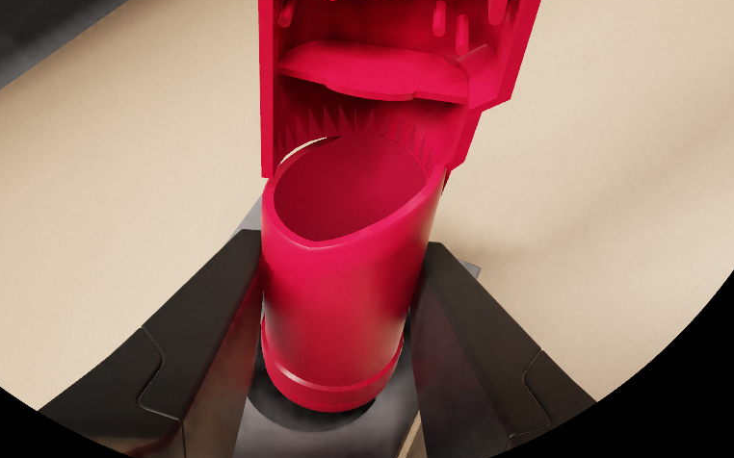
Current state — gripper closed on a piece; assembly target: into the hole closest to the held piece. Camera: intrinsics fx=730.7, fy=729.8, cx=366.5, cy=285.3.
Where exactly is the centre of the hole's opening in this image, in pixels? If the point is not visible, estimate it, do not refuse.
(313, 365)
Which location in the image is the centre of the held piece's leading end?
(329, 354)
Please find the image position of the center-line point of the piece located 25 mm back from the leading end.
(339, 280)
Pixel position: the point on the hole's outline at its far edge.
(317, 305)
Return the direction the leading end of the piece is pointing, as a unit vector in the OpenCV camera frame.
[-0.10, 0.59, 0.80]
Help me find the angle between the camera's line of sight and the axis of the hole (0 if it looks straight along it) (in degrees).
29
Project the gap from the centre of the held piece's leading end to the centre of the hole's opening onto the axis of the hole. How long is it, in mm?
1 mm
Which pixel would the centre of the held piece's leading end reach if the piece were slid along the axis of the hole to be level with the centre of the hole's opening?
(329, 355)
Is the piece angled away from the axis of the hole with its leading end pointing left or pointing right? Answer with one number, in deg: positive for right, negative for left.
-1
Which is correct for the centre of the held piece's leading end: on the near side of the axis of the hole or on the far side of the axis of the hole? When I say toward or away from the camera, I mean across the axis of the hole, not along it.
Far side
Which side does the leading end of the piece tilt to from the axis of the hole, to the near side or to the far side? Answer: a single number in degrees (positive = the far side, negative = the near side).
0
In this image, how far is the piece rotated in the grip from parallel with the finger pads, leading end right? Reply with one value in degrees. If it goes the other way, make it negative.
0
